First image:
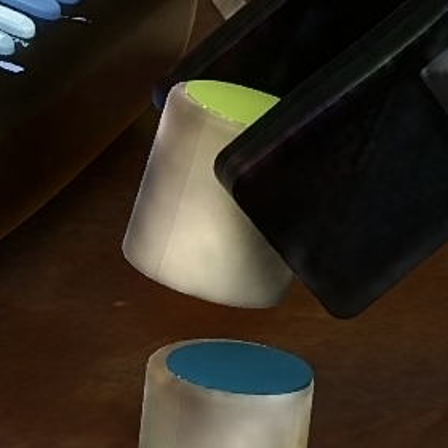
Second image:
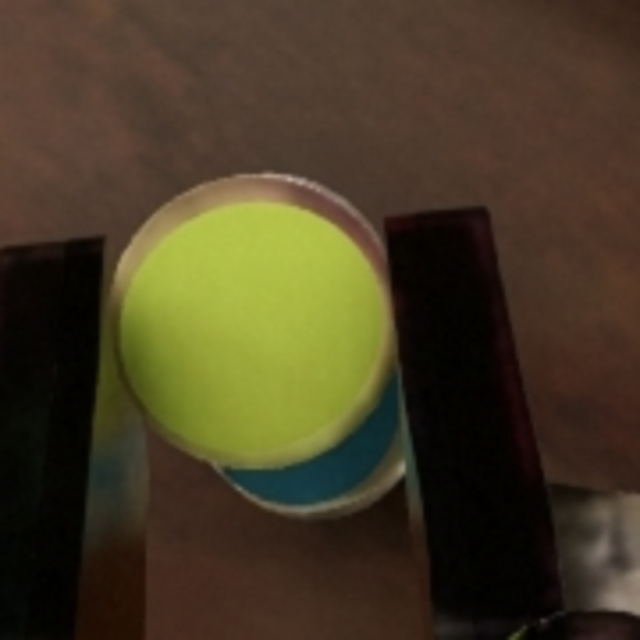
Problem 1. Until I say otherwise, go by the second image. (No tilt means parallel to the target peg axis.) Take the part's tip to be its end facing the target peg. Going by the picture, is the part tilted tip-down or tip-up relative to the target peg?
tip-up
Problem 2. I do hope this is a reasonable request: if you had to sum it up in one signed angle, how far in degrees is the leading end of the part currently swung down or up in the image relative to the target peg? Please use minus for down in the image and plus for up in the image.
+11°
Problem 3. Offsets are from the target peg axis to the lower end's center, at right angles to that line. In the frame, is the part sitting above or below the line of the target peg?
Above
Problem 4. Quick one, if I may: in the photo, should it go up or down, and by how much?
Down, 5 mm
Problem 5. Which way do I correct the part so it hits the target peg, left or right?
right
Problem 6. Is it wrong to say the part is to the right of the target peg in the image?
Yes
